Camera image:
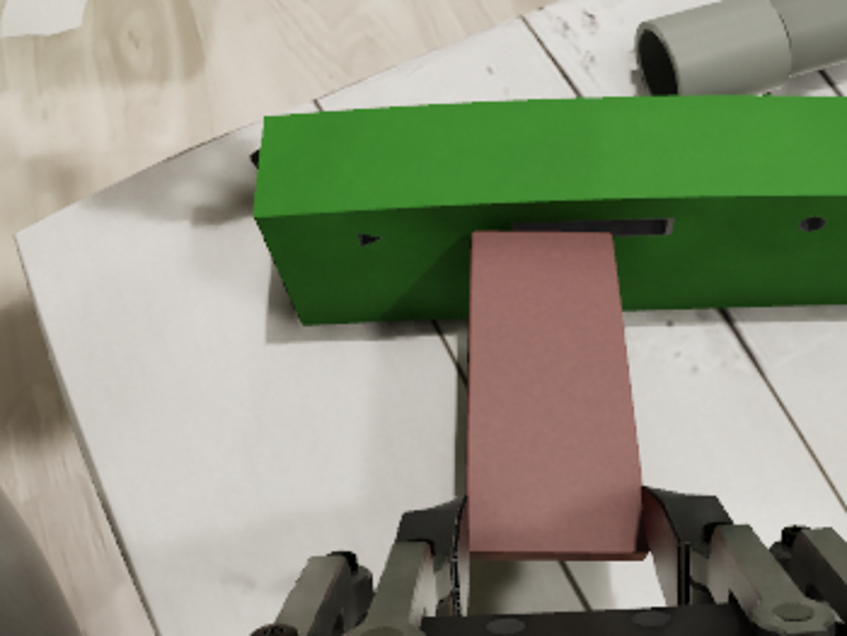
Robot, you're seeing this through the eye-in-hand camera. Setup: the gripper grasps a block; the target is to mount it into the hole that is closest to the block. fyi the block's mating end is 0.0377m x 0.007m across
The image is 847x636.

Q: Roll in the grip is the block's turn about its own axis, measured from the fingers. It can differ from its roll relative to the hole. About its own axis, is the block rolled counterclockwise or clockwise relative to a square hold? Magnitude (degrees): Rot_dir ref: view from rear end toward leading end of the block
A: clockwise, 6 degrees

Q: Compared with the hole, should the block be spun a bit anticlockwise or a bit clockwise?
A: anticlockwise

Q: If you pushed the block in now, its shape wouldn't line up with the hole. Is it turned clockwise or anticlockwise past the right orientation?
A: It's turned clockwise past it.
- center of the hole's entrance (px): (592, 228)
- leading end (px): (540, 237)
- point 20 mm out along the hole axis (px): (598, 296)
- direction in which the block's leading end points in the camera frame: [-0.03, -0.91, 0.40]
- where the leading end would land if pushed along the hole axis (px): (540, 231)
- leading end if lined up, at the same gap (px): (593, 234)
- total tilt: 2 degrees
